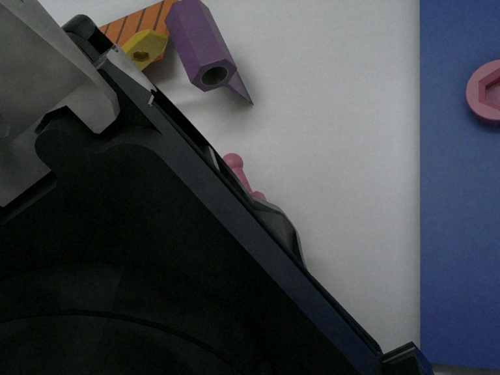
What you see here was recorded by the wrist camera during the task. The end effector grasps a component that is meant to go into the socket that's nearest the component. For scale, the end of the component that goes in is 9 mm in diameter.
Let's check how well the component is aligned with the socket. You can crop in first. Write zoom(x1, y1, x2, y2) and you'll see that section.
zoom(160, 40, 320, 200)
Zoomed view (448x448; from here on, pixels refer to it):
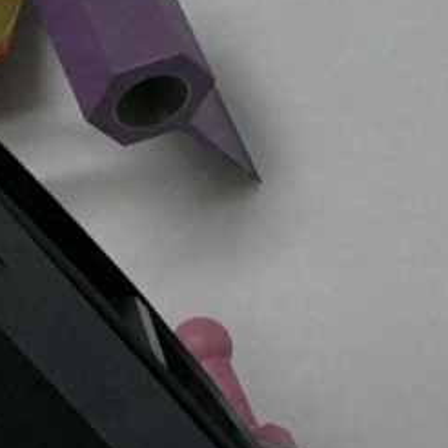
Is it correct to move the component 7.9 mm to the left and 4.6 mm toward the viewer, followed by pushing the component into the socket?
Not yet. That move goes the wrong way. Move the component 7.9 mm to the right and 4.6 mm toward the viewer. Then push it straight in.
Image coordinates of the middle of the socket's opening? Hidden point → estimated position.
[151, 101]
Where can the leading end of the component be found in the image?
[189, 322]
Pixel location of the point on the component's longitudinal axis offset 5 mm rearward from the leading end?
[202, 352]
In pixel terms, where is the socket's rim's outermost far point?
[160, 122]
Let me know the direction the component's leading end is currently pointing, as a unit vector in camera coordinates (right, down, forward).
[-0.37, -0.84, 0.39]
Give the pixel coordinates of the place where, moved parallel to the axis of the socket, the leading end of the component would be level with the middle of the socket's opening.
[110, 140]
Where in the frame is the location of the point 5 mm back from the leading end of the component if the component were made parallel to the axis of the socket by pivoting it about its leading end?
[202, 351]
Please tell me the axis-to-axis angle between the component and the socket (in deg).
1°
